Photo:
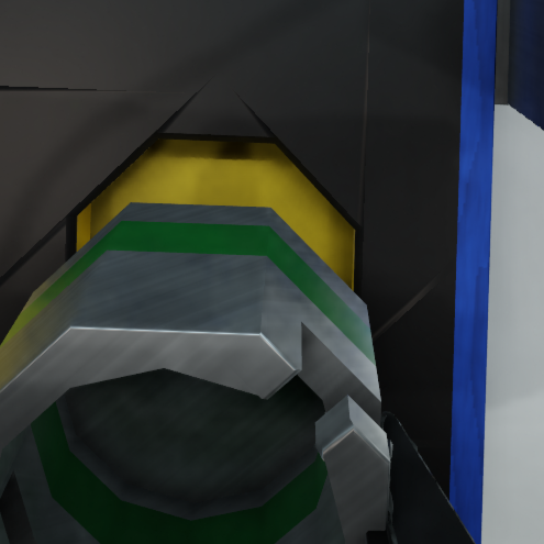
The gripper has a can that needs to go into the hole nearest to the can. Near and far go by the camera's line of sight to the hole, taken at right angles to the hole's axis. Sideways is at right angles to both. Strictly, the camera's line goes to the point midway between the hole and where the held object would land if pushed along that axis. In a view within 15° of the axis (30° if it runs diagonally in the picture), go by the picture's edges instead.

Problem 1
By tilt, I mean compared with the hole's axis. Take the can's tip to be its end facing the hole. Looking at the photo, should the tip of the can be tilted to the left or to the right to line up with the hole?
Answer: To the right.
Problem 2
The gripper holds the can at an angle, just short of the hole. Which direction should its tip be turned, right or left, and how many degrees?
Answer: Right, 5 degrees
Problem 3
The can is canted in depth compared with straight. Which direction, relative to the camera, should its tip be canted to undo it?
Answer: Away from the camera
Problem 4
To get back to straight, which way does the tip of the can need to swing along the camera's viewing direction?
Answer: Away from the camera
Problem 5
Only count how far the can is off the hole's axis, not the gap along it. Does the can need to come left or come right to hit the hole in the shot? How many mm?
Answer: Left, 2.3 mm
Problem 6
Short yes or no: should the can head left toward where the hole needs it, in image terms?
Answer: Yes
